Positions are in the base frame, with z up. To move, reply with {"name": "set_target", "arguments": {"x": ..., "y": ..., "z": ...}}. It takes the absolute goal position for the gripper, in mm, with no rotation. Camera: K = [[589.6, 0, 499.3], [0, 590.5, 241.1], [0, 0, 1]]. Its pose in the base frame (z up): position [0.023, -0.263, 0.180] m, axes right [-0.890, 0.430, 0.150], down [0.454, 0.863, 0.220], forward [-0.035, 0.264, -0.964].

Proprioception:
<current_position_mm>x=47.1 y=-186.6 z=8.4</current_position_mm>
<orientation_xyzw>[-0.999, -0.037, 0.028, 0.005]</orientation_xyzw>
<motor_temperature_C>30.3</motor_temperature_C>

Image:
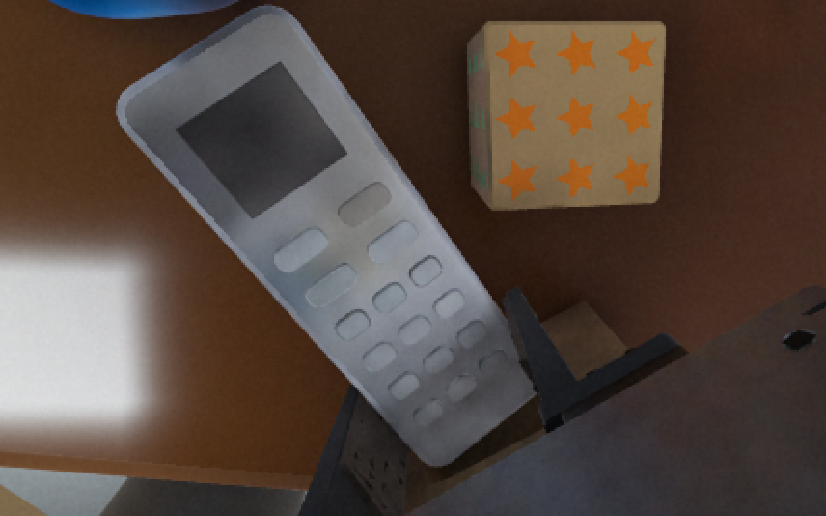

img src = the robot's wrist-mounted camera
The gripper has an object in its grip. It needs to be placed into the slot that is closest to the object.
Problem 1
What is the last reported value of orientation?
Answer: [-0.999, -0.037, 0.028, 0.005]
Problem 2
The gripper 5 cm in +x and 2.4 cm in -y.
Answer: {"name": "set_target", "arguments": {"x": 97.1, "y": -210.6, "z": 8.4}}
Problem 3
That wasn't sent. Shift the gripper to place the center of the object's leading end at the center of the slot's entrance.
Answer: {"name": "set_target", "arguments": {"x": 47.5, "y": -183.1, "z": 12.6}}
